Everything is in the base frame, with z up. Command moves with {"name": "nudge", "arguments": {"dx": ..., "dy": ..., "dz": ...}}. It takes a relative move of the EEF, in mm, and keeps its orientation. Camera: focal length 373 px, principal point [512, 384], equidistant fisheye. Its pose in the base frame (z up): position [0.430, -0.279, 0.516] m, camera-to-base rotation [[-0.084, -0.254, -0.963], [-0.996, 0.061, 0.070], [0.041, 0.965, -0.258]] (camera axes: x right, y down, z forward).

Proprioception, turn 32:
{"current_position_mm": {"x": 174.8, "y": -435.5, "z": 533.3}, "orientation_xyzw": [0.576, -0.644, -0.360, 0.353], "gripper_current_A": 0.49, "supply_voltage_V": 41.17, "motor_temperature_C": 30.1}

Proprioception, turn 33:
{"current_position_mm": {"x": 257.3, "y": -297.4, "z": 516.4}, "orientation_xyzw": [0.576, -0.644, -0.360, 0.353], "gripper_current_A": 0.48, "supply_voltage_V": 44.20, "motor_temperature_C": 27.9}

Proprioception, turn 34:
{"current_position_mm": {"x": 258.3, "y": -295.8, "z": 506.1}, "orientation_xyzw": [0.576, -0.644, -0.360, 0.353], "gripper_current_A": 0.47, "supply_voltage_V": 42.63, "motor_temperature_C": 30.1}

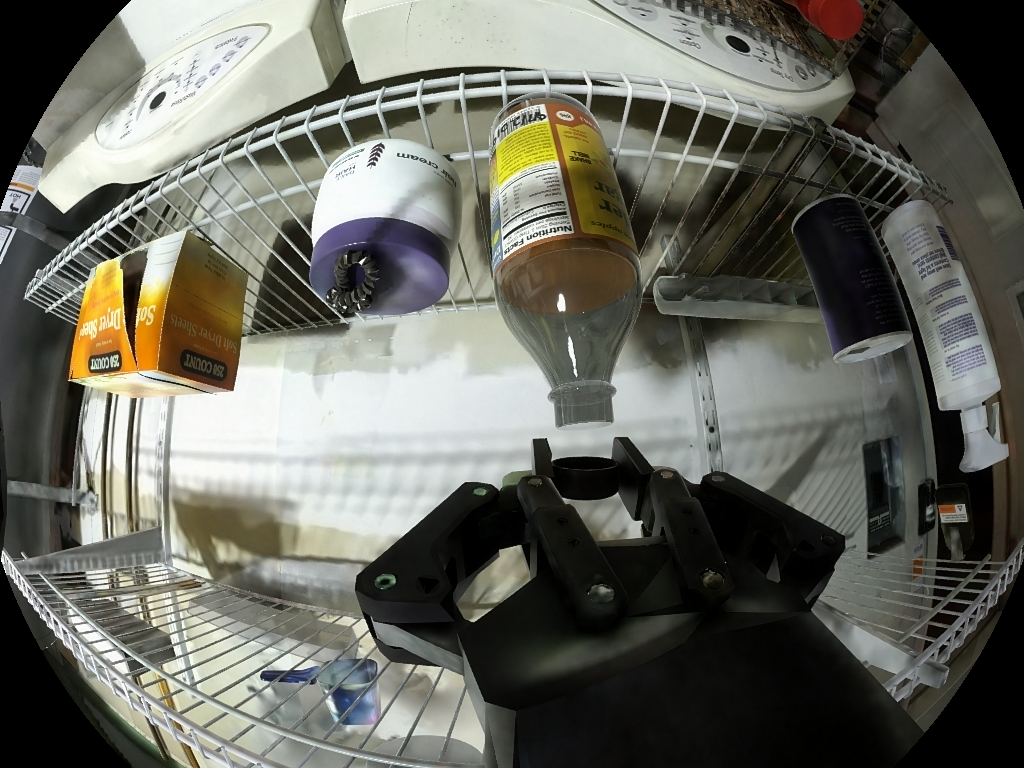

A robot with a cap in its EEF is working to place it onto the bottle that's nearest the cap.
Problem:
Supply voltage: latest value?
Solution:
42.63 V

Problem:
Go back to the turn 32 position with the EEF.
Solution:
{"name": "nudge", "arguments": {"dx": -83.5, "dy": -139.7, "dz": 27.2}}
